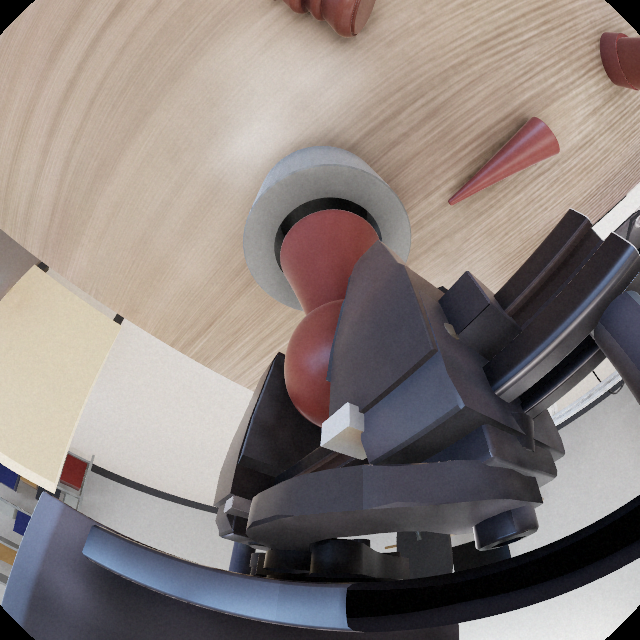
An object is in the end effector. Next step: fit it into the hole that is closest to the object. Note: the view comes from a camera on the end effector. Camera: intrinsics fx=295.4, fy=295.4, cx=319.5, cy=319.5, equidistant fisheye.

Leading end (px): (330, 254)
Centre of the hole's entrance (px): (328, 249)
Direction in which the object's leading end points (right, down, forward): [-0.08, -0.67, 0.74]
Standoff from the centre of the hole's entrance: 4.1 mm
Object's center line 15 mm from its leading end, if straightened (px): (334, 275)
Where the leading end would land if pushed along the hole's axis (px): (330, 249)
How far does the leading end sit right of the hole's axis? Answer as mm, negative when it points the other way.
0.4
